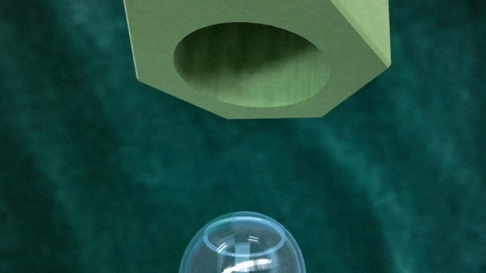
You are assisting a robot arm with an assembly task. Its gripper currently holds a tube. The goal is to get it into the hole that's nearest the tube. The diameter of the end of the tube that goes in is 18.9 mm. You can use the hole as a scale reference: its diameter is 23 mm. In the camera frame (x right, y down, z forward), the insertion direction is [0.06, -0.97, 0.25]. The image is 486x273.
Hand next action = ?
Tilt the tube's back end 27 degrees away from the viewer, pivoting on its leading end. Move the tube 12.0 mm toward the viewer. Then slide it straight in.
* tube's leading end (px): [245, 219]
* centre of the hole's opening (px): [252, 74]
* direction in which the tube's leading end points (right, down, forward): [-0.01, -0.75, 0.66]
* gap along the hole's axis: 20.9 mm
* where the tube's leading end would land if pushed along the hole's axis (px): [254, 108]
